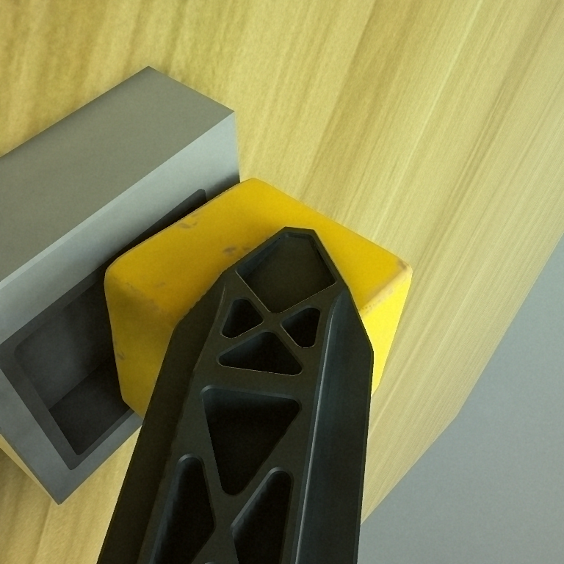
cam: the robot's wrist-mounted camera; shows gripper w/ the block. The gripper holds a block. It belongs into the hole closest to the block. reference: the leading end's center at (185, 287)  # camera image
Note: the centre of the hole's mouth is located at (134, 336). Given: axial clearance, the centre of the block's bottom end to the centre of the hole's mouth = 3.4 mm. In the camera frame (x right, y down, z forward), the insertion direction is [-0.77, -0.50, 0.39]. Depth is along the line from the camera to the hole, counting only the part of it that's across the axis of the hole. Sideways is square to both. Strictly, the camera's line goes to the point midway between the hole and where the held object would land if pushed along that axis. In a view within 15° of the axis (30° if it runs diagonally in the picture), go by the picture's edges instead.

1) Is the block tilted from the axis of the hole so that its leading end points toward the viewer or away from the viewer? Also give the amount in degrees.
1° away

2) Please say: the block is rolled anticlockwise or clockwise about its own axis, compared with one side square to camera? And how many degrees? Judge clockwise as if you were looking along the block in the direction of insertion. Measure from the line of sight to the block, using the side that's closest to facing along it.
33° clockwise

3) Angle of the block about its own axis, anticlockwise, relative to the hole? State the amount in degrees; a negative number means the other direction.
-8

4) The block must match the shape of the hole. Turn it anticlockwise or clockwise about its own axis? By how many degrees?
8° anticlockwise
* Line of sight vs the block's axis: 59°
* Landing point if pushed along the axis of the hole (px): (173, 279)
